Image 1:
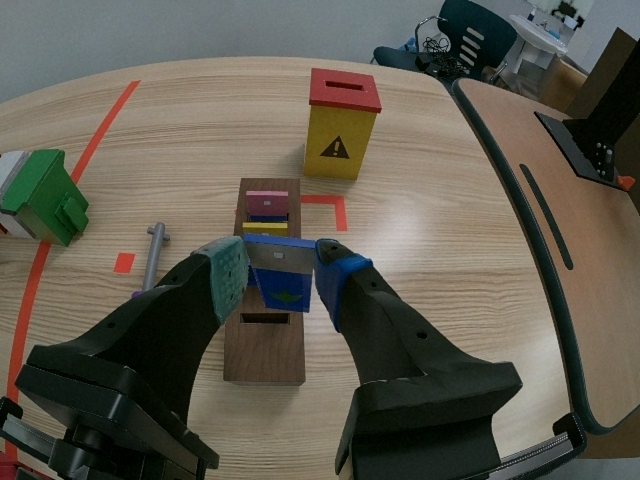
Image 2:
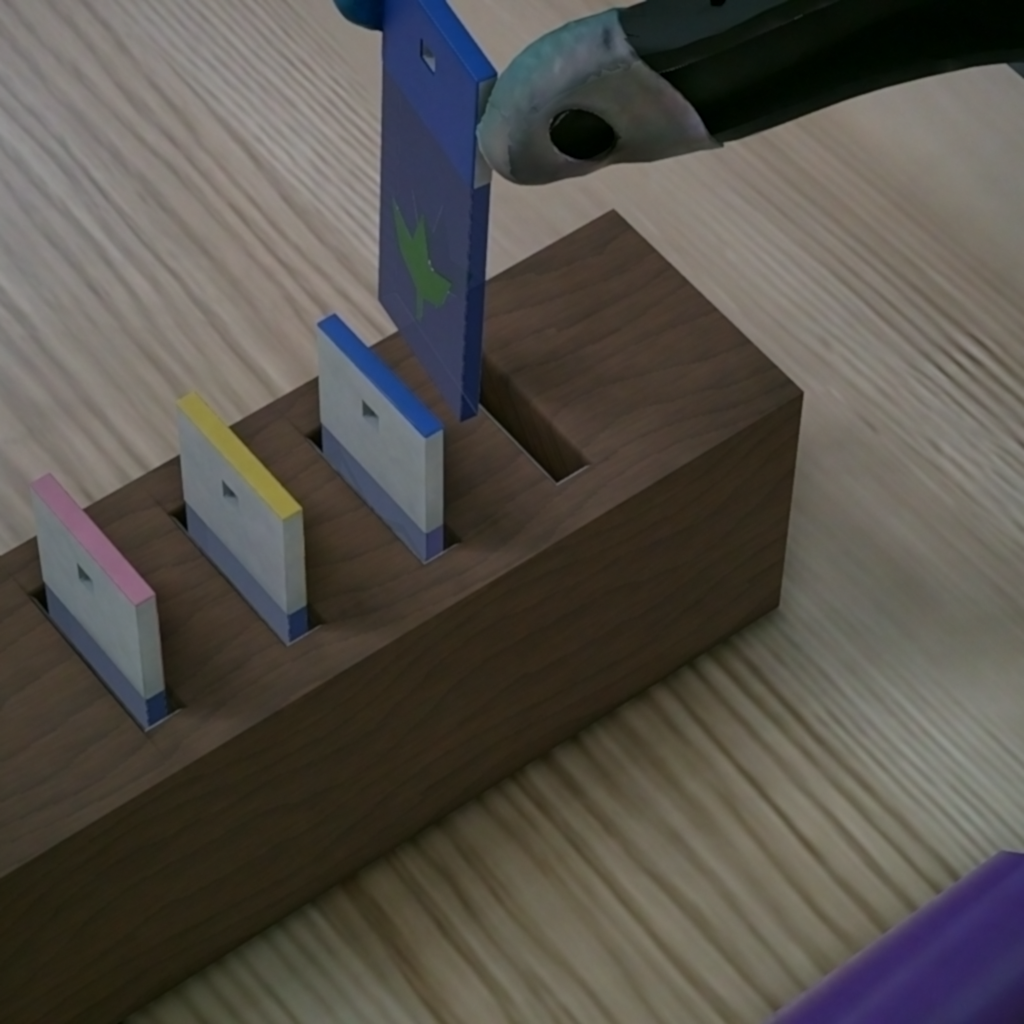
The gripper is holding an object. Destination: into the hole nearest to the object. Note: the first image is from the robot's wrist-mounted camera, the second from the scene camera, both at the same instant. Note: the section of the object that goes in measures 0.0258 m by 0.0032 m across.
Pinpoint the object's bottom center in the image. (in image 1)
(287, 308)
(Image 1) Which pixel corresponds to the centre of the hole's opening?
(264, 318)
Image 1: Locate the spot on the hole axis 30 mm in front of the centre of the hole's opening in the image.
(260, 302)
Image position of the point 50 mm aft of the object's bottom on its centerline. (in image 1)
(282, 271)
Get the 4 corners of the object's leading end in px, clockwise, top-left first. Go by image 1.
(266, 302), (309, 308), (309, 313), (265, 307)
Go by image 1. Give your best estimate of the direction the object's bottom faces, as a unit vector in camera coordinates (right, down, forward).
[-0.06, 0.52, 0.85]
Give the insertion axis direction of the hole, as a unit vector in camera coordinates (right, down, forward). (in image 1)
[-0.12, 0.51, 0.85]
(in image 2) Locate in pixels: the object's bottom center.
(427, 357)
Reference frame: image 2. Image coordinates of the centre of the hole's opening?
(513, 411)
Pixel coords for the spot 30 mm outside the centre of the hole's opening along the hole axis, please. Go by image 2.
(516, 277)
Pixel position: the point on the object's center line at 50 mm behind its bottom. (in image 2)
(435, 138)
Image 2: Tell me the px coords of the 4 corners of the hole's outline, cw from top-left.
(437, 360), (472, 340), (591, 462), (556, 483)
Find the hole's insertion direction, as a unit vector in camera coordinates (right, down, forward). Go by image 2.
[-0.01, 0.61, 0.79]
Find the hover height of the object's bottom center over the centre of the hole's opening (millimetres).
3.3 mm
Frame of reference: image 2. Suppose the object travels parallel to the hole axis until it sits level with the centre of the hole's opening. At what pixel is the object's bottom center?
(427, 371)
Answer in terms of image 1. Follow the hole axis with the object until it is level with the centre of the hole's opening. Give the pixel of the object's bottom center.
(287, 309)
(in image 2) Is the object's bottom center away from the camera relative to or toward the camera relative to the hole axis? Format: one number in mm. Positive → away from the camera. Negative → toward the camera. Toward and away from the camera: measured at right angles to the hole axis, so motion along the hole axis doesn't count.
7.4
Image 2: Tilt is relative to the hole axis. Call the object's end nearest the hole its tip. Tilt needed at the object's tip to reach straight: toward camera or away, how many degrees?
Toward, 3°
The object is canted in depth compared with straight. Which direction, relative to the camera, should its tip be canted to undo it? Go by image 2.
Toward the camera
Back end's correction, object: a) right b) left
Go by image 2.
b
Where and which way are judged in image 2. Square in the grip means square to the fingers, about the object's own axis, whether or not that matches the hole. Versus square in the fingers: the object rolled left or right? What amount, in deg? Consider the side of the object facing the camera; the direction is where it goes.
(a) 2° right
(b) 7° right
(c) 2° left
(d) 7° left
d
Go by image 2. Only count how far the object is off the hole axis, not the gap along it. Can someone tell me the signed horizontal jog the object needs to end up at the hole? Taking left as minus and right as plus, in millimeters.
+12.8 mm
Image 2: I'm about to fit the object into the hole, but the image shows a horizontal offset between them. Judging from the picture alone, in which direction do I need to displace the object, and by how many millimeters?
Right, 12.8 mm.
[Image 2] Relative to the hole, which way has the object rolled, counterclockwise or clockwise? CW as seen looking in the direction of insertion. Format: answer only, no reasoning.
Clockwise
